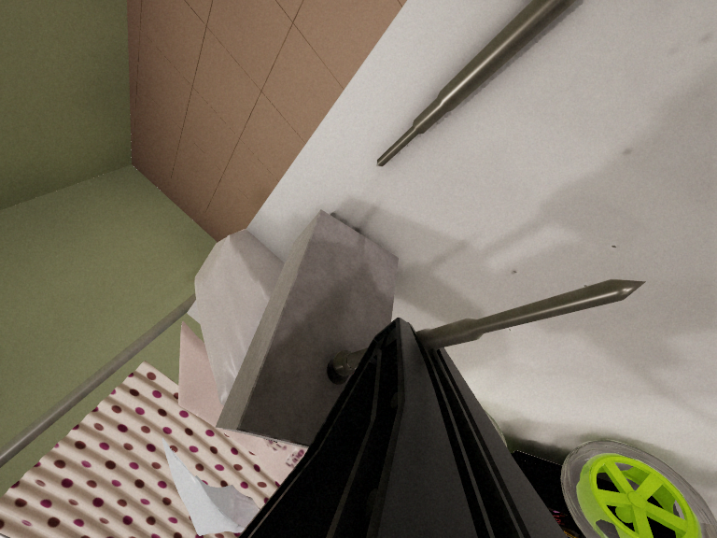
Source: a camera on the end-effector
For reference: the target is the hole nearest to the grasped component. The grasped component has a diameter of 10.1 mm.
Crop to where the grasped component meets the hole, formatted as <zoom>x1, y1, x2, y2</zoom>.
<zoom>300, 330, 400, 430</zoom>
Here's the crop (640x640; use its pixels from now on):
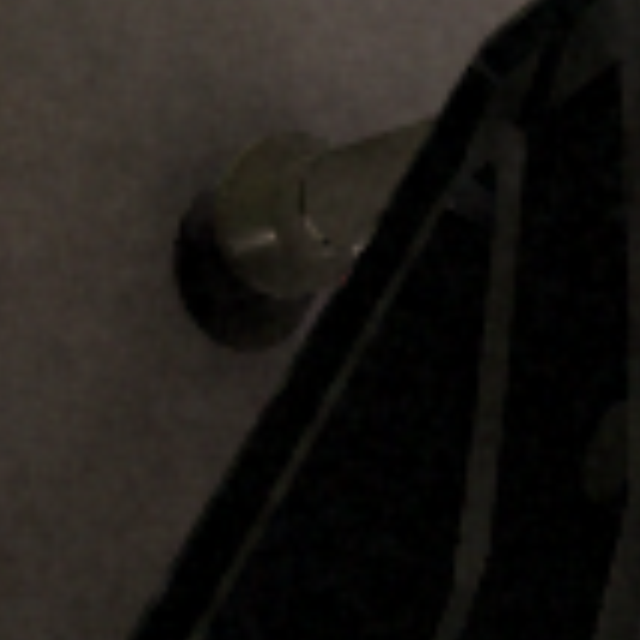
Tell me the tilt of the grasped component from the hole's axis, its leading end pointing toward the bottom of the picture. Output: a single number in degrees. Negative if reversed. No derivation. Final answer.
0
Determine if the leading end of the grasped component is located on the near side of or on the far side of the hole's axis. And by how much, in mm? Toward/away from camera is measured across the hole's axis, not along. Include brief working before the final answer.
Leading end at [282, 215], hole at [248, 261]
Gap along the axis ≈ 5.5 mm
Pushed straight in, it lands at [240, 227]
Its miss has a component of 0.4 px to the near side
Scale that way ≈ 12.55 px/mm
Offset = 0.4 / 12.55 = 0.0 mm
Answer: 0.0 mm
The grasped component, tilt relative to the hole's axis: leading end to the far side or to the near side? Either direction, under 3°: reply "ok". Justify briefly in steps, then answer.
Leading end at [282, 215]
10 mm back along its center line: [342, 198]
If it were straight, that would be at [366, 191]
The difference has a component of 23.1 px to the near side
At about 13.19 px/mm, that's 23.1 / 13.19 = 1.8 mm
Its tail end leans asin(1.8 / 10) = 10° that way, so its leading end points to the far side
Answer: far side
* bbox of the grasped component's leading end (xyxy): [211, 137, 350, 295]
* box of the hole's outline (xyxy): [174, 174, 319, 352]
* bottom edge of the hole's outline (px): [267, 350]
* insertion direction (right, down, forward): [-0.56, 0.40, 0.72]
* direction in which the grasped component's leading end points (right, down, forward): [-0.42, 0.39, 0.82]
